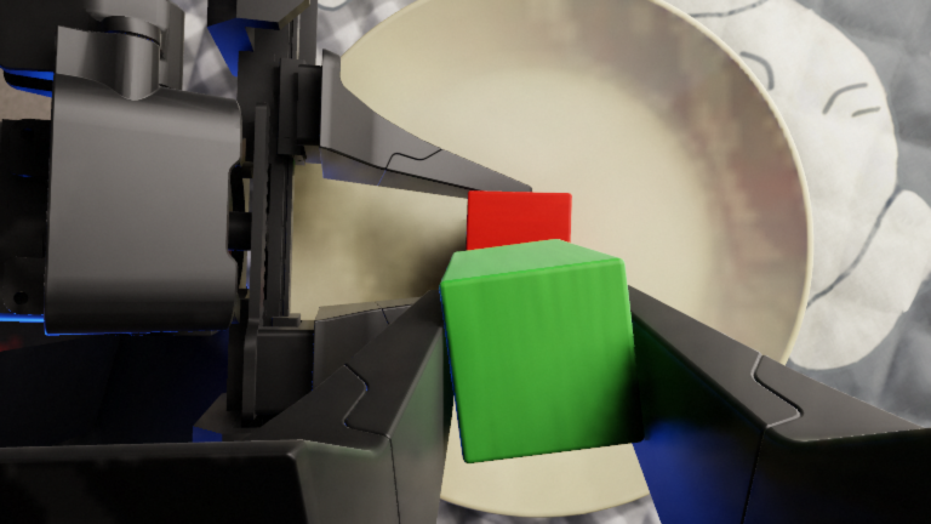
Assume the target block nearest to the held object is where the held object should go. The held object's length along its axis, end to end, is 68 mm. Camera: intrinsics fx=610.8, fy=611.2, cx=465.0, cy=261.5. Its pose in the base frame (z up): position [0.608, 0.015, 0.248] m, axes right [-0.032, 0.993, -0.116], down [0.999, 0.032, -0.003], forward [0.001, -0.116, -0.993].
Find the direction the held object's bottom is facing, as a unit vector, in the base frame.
[-0.08, -0.11, -0.99]
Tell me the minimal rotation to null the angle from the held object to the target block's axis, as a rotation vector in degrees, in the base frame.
[6, -5, 0]
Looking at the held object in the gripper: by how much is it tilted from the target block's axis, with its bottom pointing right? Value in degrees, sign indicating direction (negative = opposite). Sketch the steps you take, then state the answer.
Bottom at (512,299)
50 mm back along its center line: (531,338)
If it were straight, that would be at (501,315)
The difference has a component of 29.9 px right
At about 5.65 px/mm, that's 29.9 / 5.65 = 5.3 mm
Its back end leans asin(5.3 / 50) = 6° that way, so its bottom points left
Answer: -6
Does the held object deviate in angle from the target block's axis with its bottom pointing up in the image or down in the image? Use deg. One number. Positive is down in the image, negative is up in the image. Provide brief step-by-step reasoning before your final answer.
Bottom at (512,299)
50 mm back along its center line: (531,338)
If it were straight, that would be at (501,315)
The difference has a component of 23.4 px down in the image
At about 5.63 px/mm, that's 23.4 / 5.63 = 4.2 mm
Its back end leans asin(4.2 / 50) = 5° that way, so its bottom points up in the image
Answer: -5
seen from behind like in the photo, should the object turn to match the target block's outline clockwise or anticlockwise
clockwise
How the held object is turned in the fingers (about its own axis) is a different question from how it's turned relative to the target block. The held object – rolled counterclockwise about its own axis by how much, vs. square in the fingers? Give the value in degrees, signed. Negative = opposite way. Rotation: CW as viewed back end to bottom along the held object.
6
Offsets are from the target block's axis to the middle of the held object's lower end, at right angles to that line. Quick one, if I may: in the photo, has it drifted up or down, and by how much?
Down, 15.2 mm
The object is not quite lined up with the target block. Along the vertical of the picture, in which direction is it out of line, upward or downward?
Downward
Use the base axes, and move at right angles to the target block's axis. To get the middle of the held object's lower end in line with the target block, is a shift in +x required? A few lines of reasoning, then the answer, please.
Move right ≈ 0.4 mm, along [-0.03, 1.00, 0.00]
Move down in the image ≈ -15.2 mm, along [1.00, 0.03, 0.00]
x: 0.4 × -0.03 + -15.2 × 1.0 = -15.2 mm
Answer: no
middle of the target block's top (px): (517,243)
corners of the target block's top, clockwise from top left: (466,190), (572,191), (569,299), (463,294)
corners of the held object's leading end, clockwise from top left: (452,252), (559,238), (572,345), (466,359)
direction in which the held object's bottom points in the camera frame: [0.01, -0.08, 1.00]
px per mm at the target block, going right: 3.3
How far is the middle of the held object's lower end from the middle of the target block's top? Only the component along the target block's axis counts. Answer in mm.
Hard to tell from nearly end-on: about 21 to 41 mm. A look from the side would help.
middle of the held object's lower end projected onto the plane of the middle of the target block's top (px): (516,293)
